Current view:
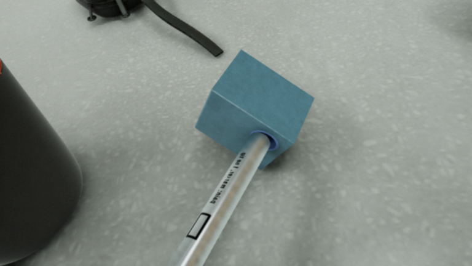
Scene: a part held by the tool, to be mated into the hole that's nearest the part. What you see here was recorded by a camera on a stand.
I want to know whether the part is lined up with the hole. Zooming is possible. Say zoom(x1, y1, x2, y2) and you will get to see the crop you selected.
zoom(200, 110, 320, 230)
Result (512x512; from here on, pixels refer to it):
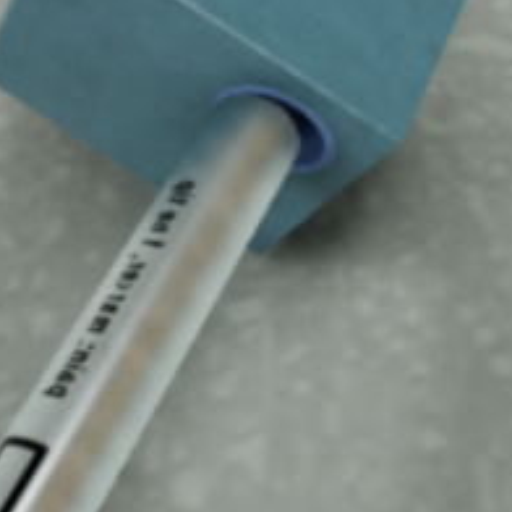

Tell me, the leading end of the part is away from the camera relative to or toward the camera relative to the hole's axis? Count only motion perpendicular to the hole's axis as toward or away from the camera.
toward

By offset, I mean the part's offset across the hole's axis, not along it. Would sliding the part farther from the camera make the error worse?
No

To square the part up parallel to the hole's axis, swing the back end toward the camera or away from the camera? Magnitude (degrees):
away, 7°

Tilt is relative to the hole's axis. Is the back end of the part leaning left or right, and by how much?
Left, 2°

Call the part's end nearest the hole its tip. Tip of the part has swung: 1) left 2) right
2

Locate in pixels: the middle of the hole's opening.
(273, 130)

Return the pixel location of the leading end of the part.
(259, 124)

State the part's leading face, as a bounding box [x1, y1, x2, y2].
[216, 88, 303, 159]

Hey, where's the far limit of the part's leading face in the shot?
(245, 150)

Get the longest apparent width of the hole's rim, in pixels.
109 px

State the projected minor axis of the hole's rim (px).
60 px

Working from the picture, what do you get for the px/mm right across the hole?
8.6

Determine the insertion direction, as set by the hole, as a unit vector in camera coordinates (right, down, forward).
[0.44, -0.73, 0.53]

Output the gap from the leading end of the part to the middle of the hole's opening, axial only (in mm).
1.9 mm

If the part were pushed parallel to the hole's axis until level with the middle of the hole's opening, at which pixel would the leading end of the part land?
(266, 111)
